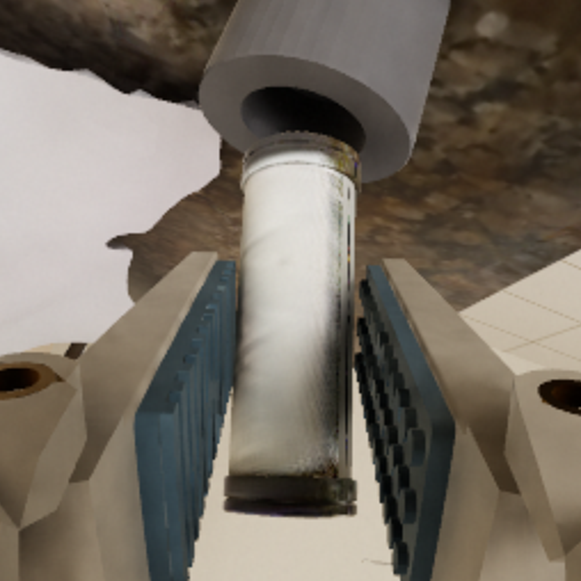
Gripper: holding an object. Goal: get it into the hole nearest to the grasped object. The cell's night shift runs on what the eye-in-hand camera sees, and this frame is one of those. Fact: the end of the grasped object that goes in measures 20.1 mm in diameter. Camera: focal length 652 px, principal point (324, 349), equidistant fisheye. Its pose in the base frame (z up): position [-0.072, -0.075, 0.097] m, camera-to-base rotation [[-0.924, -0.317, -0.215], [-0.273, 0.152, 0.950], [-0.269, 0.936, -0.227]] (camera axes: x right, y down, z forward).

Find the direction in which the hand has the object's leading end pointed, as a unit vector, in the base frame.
[0.24, 0.06, -0.97]

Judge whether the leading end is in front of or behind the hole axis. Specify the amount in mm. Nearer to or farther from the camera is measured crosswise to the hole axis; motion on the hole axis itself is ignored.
0.8 mm in front

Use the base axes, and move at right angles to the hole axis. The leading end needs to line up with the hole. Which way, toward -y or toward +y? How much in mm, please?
1.0 mm +y

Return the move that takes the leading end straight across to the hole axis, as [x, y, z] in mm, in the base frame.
[1.9, 1.0, 0.0]

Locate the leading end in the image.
(302, 161)

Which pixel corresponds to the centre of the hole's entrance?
(302, 126)

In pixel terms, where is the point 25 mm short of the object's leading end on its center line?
(297, 299)

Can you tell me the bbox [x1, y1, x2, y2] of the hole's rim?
[240, 86, 366, 161]

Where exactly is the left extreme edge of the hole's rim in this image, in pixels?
(240, 106)

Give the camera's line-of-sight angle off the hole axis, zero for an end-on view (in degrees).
58.8

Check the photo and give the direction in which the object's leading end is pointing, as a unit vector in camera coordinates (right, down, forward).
[0.02, -0.97, 0.23]

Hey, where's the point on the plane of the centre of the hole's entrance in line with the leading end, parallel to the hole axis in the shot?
(313, 128)

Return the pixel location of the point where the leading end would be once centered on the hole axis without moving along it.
(290, 159)
